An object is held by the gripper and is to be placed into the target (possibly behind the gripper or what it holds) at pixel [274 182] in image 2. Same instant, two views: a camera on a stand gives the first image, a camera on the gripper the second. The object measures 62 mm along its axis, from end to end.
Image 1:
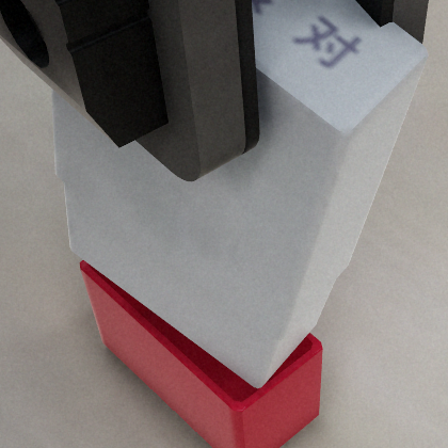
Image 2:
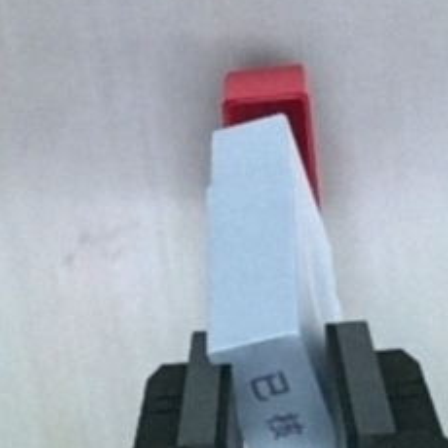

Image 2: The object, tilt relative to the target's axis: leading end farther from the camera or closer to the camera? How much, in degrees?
closer, 13°
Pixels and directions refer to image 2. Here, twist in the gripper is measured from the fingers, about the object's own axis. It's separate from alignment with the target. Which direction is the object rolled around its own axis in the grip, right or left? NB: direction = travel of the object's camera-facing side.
left
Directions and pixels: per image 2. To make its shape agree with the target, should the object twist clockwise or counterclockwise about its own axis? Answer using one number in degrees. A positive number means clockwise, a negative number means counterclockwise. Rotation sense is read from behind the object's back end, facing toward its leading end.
11
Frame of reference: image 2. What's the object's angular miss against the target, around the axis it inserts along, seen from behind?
11 degrees counterclockwise
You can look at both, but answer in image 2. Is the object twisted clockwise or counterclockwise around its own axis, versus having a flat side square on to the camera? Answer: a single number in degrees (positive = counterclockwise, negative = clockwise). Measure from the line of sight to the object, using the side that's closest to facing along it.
14
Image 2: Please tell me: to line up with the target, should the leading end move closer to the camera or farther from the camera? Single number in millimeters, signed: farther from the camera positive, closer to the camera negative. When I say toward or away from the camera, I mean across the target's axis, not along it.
-0.2
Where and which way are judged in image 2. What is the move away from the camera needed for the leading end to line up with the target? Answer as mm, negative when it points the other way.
-0.2
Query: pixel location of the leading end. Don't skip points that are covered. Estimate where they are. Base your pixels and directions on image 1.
(197, 285)
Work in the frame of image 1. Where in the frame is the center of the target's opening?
(200, 304)
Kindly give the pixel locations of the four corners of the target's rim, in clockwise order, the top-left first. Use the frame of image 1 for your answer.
(84, 263), (166, 213), (317, 345), (238, 406)
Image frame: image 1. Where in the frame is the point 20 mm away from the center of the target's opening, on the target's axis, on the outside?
(189, 218)
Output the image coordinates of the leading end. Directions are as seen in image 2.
(273, 192)
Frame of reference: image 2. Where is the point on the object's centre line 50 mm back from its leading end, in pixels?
(281, 366)
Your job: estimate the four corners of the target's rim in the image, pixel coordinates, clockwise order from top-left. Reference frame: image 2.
(226, 104), (304, 96), (320, 257), (245, 263)
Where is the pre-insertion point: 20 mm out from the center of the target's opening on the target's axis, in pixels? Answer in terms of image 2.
(275, 220)
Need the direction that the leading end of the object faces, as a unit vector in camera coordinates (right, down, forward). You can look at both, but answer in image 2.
[0.02, -0.50, 0.87]
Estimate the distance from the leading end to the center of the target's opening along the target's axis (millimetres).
5.2 mm
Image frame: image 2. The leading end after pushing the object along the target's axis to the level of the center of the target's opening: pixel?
(272, 183)
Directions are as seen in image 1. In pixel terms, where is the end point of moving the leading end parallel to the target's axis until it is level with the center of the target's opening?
(199, 305)
